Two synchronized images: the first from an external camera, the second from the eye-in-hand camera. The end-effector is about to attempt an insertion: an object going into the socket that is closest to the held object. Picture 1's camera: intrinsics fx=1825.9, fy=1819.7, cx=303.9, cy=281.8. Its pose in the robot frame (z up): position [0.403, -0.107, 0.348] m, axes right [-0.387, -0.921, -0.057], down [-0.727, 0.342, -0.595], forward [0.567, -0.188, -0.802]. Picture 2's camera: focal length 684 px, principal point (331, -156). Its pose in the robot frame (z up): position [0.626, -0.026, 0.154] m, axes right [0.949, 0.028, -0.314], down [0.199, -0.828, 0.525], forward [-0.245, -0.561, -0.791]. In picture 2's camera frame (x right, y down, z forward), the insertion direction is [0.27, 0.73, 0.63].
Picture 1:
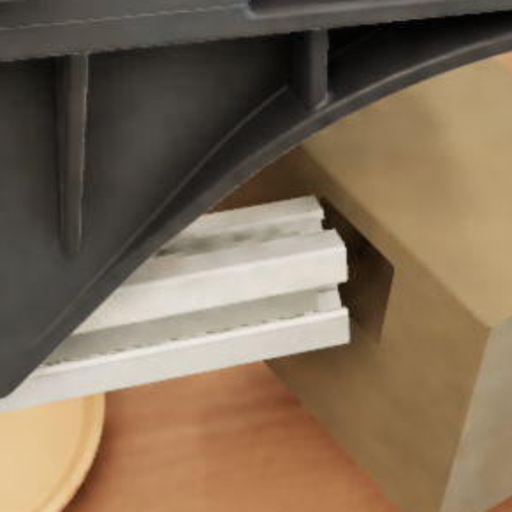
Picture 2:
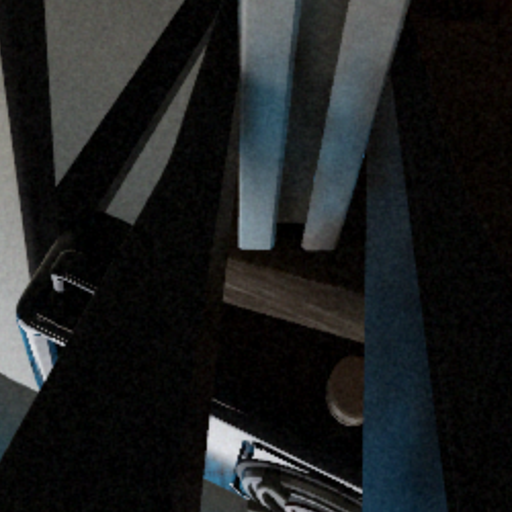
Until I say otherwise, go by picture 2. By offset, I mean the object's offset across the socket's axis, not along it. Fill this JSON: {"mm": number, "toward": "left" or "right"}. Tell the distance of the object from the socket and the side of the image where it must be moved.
{"mm": 2.0, "toward": "right"}
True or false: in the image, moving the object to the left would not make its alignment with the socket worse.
False
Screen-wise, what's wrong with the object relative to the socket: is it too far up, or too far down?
It's too far down on the screen.
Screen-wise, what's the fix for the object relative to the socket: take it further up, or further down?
Take it further up on the screen.
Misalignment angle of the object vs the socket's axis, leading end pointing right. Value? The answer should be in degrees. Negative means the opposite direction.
-20.9
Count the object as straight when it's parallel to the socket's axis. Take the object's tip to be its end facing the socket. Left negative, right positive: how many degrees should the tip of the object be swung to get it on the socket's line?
20.9°
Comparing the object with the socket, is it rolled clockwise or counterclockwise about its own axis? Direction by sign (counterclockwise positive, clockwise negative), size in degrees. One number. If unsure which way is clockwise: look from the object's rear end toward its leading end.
+17.6
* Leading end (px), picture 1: (330, 268)
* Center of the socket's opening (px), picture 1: (349, 270)
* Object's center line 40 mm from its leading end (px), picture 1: (119, 308)
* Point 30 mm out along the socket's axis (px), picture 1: (221, 333)
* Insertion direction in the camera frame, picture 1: [0.79, -0.39, 0.48]
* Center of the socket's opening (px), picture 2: (306, 187)
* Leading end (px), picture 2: (289, 196)
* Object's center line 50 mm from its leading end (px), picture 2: (304, 85)
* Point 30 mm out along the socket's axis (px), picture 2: (263, 126)
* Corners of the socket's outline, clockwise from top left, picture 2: (279, 133), (363, 147), (337, 250), (246, 228)
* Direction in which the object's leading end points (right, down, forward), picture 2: [-0.09, 0.73, 0.68]
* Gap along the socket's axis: 6.0 mm
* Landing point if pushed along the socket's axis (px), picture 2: (297, 207)
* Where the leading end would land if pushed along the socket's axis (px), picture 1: (355, 256)
